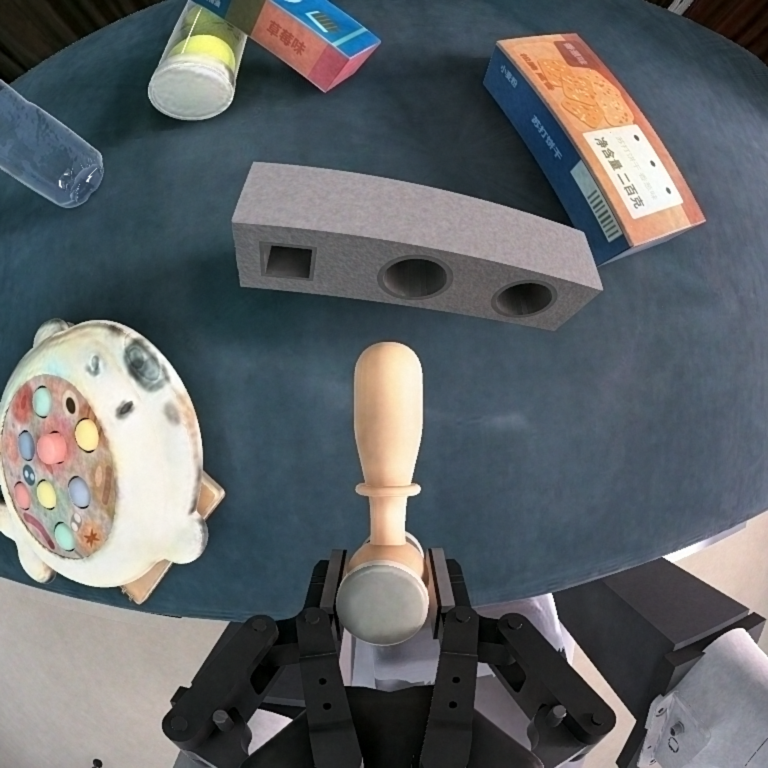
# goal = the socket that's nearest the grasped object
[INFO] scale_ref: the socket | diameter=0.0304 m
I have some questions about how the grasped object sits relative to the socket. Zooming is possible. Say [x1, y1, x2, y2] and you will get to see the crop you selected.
[170, 190, 590, 610]
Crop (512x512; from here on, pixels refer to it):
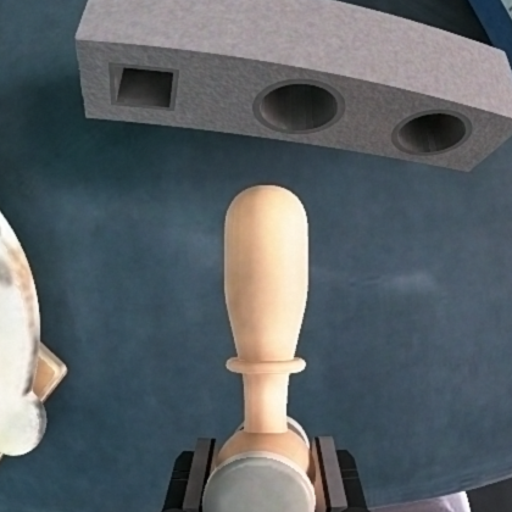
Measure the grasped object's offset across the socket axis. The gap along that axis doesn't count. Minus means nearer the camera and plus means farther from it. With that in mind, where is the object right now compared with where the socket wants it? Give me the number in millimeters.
+6.0 mm
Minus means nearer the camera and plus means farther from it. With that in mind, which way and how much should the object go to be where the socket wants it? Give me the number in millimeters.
-6.0 mm
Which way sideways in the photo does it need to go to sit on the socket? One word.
right
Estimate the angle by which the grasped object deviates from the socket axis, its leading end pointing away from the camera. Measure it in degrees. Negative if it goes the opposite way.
-12
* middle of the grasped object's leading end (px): (266, 187)
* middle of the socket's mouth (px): (299, 108)
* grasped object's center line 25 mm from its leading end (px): (266, 254)
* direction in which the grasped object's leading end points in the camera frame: [0.00, -0.98, 0.17]
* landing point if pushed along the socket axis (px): (266, 117)
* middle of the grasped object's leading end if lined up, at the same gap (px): (301, 179)
